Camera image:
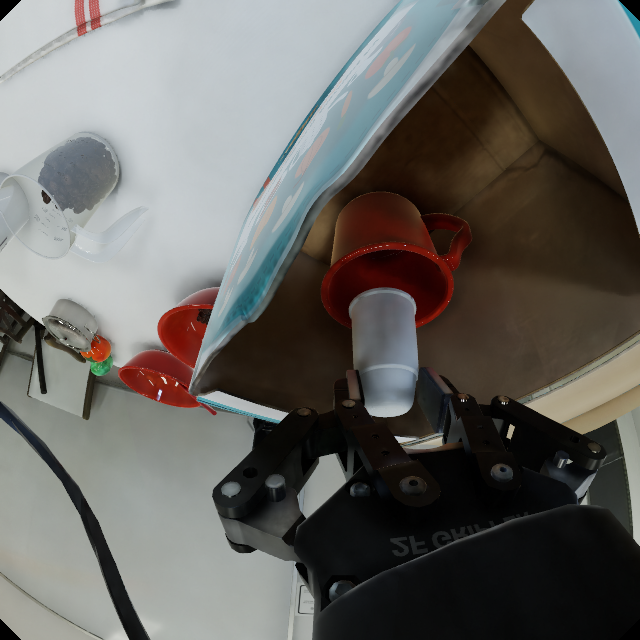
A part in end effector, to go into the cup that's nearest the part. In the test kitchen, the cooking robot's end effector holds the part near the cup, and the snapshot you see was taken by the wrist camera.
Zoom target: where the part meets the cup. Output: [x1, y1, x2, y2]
[300, 210, 540, 450]
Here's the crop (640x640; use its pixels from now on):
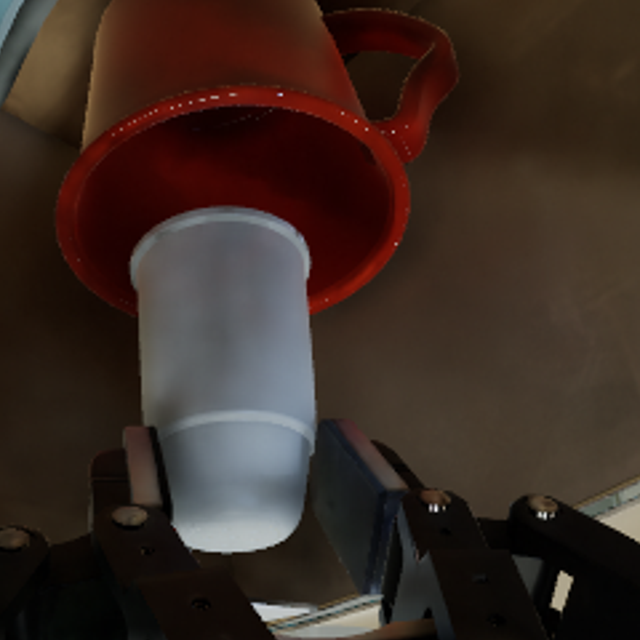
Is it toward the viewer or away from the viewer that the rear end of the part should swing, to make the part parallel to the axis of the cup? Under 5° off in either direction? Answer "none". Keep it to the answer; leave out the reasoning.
none
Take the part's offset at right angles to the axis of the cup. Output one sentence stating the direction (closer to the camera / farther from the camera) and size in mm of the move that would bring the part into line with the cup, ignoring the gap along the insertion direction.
Move it 5.8 mm closer to the camera.
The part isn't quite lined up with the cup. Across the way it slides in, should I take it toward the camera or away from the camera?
toward
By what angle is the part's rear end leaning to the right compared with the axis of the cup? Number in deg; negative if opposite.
-1
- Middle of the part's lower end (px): x=219, y=262
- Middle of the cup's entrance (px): x=235, y=232
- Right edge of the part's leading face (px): x=308, y=254
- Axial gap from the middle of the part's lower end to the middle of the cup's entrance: 4.2 mm
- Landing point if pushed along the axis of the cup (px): x=218, y=249
